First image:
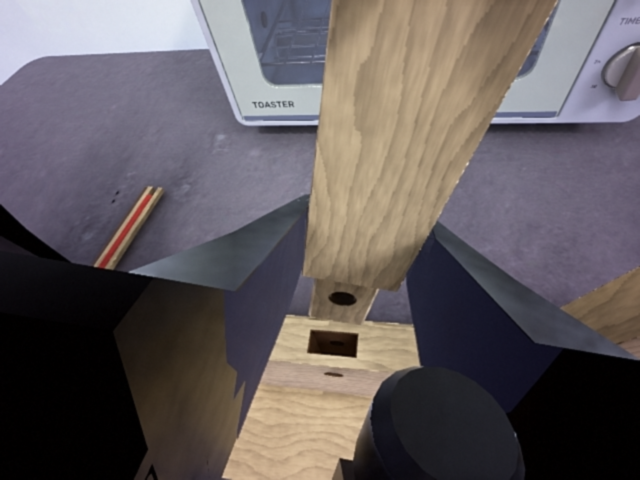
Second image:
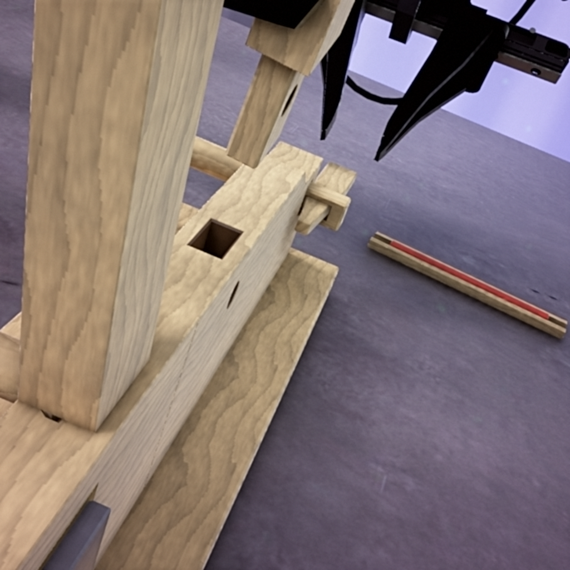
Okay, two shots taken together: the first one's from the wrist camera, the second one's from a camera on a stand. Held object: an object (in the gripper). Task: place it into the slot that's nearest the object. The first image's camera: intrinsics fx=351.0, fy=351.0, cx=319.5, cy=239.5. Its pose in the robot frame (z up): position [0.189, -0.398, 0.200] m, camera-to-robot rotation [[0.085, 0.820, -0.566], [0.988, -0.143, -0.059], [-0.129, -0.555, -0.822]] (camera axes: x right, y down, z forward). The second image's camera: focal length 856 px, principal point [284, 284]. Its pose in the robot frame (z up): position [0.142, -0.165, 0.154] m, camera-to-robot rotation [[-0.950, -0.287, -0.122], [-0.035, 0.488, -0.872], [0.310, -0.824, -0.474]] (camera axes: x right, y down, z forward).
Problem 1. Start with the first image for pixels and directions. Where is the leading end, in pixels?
[336, 310]
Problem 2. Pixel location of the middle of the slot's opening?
[332, 343]
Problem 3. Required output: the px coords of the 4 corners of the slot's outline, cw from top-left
[311, 329], [357, 333], [355, 357], [307, 352]
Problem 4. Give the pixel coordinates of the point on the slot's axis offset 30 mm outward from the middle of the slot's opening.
[325, 320]
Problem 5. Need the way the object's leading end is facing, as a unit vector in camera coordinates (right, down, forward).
[-0.10, 0.61, 0.79]
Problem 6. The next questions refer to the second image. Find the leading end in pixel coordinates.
[252, 146]
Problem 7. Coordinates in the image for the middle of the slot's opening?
[216, 237]
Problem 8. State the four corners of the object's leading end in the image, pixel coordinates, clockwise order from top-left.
[250, 122], [279, 137], [254, 171], [223, 155]
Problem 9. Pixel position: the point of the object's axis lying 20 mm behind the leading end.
[274, 89]
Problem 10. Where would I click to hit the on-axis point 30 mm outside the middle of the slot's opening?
[243, 152]
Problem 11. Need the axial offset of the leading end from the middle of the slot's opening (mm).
34.7
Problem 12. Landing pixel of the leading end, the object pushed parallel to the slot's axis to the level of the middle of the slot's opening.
[219, 246]
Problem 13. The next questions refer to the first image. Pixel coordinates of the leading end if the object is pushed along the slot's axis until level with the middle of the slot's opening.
[343, 338]
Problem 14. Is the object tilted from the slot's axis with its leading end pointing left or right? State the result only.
left
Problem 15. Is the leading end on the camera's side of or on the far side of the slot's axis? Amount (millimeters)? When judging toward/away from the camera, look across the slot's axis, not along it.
0.8 mm to the far side
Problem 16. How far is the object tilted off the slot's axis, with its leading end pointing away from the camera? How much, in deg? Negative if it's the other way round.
-1
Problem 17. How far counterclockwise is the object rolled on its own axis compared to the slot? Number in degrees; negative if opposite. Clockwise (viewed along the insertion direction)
0
